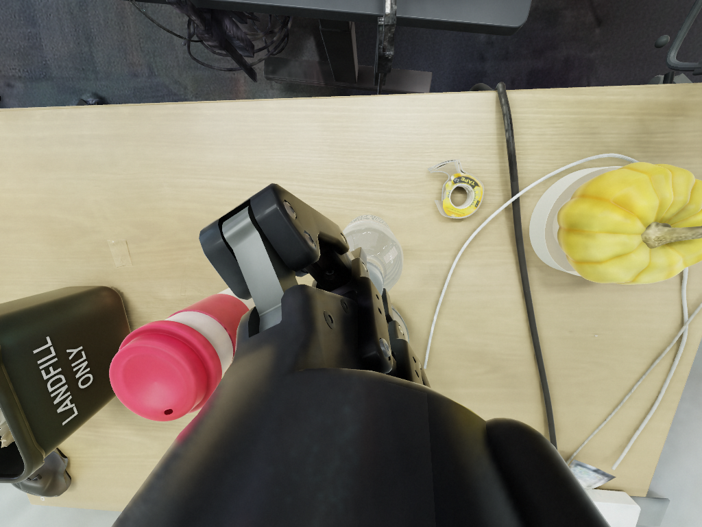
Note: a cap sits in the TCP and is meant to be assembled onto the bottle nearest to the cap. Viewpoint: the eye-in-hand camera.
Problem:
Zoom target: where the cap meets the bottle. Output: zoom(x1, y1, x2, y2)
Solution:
zoom(320, 210, 420, 310)
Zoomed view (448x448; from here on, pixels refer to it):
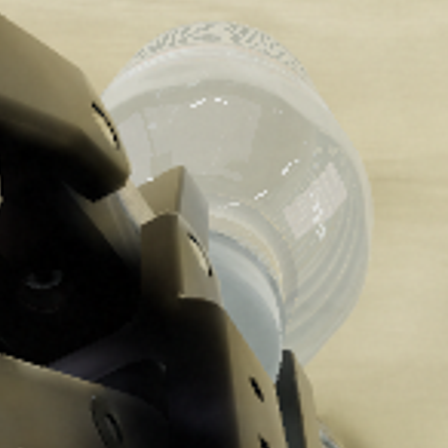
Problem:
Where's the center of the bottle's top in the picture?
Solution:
(201, 292)
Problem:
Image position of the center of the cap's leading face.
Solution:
(184, 321)
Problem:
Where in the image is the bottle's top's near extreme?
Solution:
(208, 214)
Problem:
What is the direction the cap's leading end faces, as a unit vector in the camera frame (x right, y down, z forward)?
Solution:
[0.06, -0.32, 0.95]
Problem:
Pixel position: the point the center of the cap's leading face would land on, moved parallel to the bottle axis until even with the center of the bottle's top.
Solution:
(187, 291)
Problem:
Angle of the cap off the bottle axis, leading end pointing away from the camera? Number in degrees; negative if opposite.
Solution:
-4
